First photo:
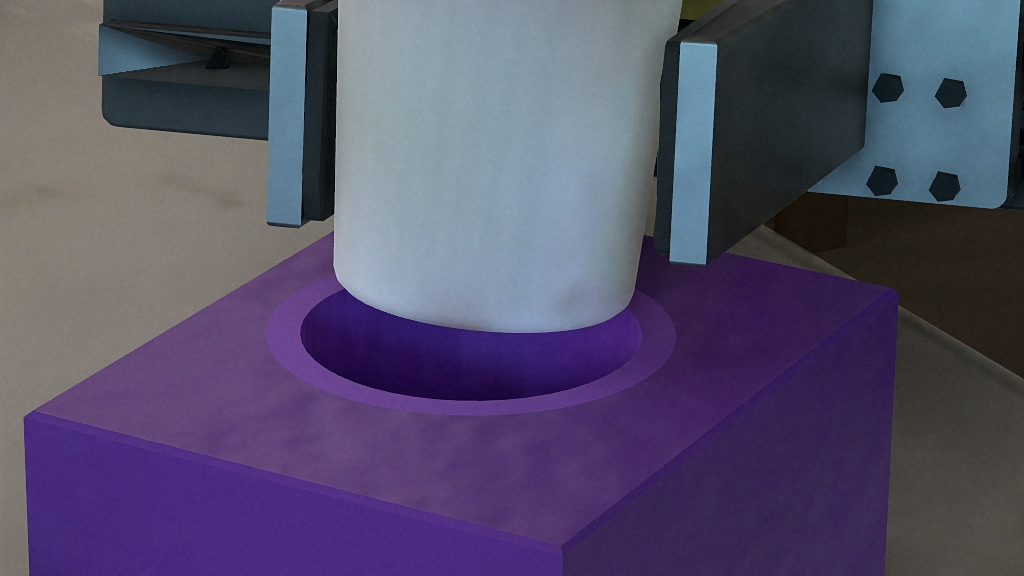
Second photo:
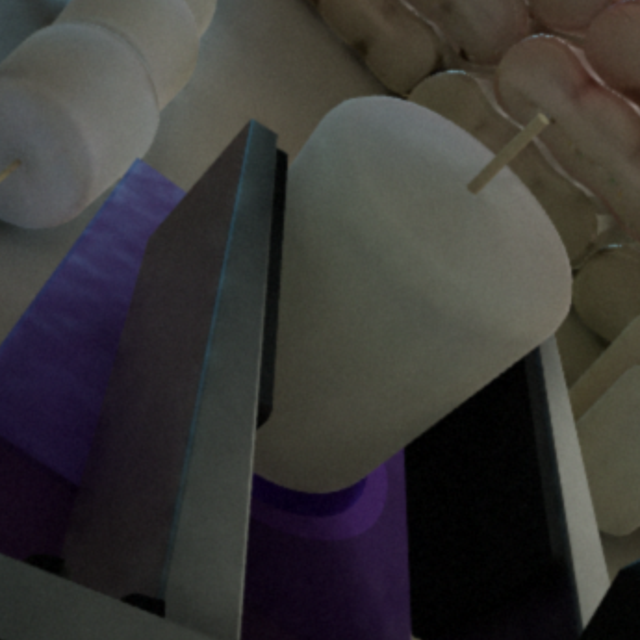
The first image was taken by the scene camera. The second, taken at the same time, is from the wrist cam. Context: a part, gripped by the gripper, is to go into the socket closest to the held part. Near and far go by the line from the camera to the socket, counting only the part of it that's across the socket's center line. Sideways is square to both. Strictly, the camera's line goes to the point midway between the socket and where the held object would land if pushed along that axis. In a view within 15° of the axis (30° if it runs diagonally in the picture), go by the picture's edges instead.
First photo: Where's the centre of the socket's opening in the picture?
[471, 331]
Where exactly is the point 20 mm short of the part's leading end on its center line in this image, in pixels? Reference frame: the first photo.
[498, 123]
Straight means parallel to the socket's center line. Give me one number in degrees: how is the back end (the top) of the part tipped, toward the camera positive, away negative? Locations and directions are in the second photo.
+7.9°
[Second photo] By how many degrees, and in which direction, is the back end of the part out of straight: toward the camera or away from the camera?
7.9°, toward the camera
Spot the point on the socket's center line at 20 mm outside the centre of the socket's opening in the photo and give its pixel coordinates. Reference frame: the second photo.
[344, 318]
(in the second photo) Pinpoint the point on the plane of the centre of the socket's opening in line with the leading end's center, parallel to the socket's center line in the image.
[258, 414]
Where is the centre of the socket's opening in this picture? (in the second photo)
[263, 408]
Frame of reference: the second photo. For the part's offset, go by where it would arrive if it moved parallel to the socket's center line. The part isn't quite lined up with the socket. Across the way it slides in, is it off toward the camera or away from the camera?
toward
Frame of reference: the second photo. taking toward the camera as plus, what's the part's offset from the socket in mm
+1.9 mm
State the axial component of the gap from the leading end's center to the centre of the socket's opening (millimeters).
4.1 mm
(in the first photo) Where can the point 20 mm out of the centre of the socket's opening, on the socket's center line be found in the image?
[472, 167]
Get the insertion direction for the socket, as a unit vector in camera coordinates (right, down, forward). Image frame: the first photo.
[-0.01, 0.92, 0.38]
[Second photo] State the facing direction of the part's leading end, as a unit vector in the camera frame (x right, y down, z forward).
[-0.53, 0.58, 0.62]
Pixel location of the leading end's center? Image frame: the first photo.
[482, 293]
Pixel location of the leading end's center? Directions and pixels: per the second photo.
[274, 396]
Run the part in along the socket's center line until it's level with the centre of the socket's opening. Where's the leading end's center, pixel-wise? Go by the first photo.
[481, 326]
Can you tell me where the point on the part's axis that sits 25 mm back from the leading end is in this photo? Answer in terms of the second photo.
[376, 289]
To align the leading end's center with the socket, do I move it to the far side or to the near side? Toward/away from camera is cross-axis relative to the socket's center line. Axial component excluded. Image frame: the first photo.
near side
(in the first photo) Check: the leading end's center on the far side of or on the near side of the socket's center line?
far side
